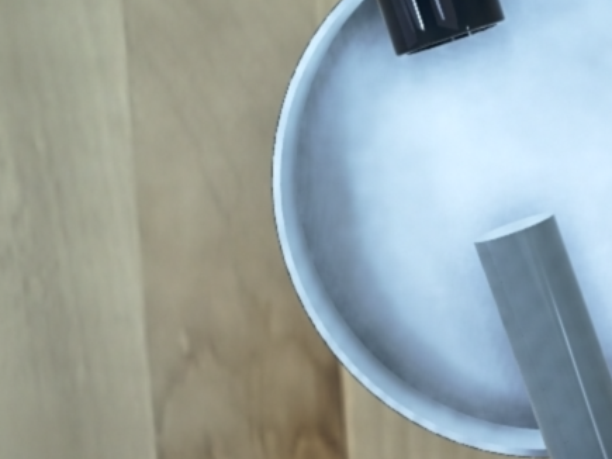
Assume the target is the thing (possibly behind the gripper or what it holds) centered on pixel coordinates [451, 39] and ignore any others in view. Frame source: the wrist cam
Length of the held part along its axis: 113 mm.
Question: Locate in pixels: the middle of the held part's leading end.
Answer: [513, 227]
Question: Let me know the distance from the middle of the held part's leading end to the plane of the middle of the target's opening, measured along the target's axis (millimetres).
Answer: 20.7 mm
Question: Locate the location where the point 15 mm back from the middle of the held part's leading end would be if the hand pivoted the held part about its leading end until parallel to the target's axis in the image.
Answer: [559, 363]
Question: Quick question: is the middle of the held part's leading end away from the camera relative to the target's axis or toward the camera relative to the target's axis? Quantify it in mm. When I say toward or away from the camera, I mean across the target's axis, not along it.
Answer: Hard to tell from this view: somewhere between 11.0 mm toward and 5.0 mm away. A closer look or another angle would help.
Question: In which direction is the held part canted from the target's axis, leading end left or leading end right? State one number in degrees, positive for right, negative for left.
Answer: -1
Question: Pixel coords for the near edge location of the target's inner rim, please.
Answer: [451, 37]
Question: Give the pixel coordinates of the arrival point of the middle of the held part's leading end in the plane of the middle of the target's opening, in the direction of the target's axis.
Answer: [450, 38]
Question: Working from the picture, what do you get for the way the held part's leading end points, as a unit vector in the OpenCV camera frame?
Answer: [-0.33, -0.94, 0.03]
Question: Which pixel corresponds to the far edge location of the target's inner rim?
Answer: [452, 41]
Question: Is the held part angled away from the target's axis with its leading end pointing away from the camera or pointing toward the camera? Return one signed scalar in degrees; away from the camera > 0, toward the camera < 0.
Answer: 1
